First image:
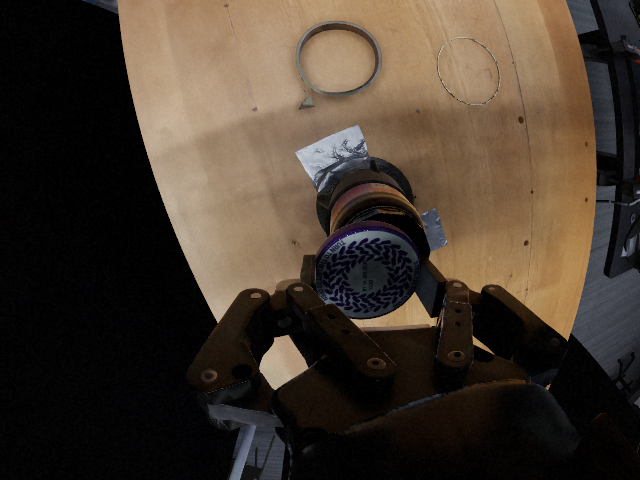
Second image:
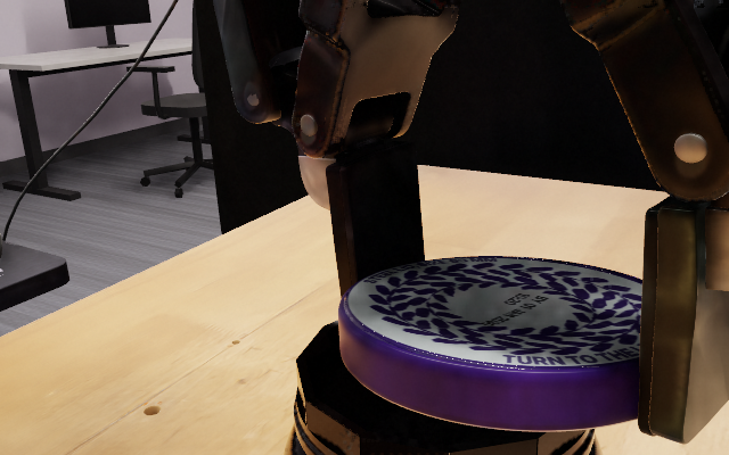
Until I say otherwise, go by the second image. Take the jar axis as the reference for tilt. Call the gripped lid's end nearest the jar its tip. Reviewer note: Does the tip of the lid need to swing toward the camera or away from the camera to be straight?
The tip needs to swing 6° away from the camera.

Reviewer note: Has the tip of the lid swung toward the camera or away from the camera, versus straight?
The tip has swung 6° toward the camera.

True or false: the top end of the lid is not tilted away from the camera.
False

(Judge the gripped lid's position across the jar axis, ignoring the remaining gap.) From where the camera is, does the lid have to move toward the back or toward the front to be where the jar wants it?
back

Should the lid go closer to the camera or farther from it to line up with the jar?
Farther

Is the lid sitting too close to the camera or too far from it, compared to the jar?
Too close

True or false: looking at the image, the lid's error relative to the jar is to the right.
True

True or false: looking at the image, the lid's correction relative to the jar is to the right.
False
